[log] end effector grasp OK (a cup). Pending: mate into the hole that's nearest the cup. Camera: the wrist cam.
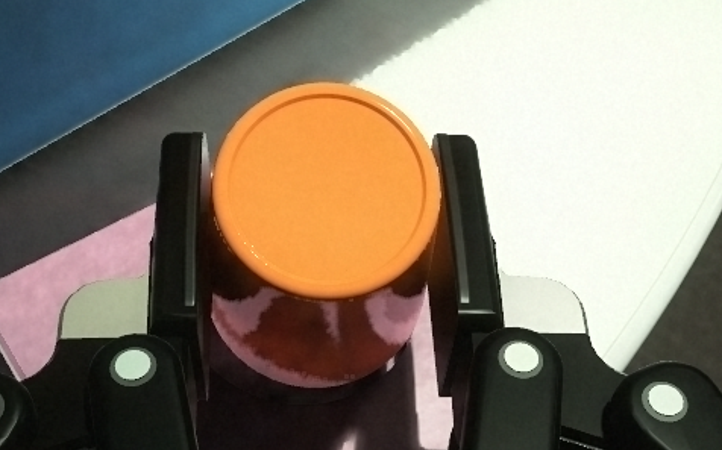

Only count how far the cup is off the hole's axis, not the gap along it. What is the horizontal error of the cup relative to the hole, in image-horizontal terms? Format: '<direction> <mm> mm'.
right 2.3 mm
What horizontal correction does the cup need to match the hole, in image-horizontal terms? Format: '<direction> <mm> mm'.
left 2.3 mm
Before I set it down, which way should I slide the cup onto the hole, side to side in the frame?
Left
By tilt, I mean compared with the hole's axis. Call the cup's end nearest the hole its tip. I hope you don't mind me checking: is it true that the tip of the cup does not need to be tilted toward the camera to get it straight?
No
